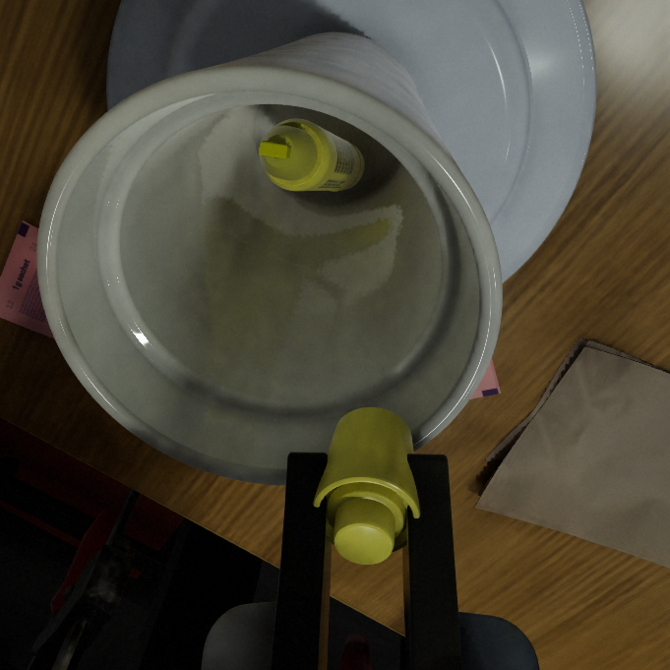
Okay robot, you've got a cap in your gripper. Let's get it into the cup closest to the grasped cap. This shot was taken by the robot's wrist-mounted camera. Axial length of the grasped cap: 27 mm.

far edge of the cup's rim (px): x=234, y=468
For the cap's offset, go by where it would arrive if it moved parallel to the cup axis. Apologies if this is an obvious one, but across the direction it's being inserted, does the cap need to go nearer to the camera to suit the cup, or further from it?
nearer
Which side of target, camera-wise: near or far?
Far.
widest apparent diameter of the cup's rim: 436 px
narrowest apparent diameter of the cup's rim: 374 px
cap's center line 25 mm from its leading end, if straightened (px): x=364, y=535
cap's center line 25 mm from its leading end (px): x=364, y=534
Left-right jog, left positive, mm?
26.8 mm
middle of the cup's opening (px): x=258, y=311
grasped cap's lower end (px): x=372, y=437
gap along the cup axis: 6.3 mm
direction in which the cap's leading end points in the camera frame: [0.16, -0.50, 0.85]
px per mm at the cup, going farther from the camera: 4.5
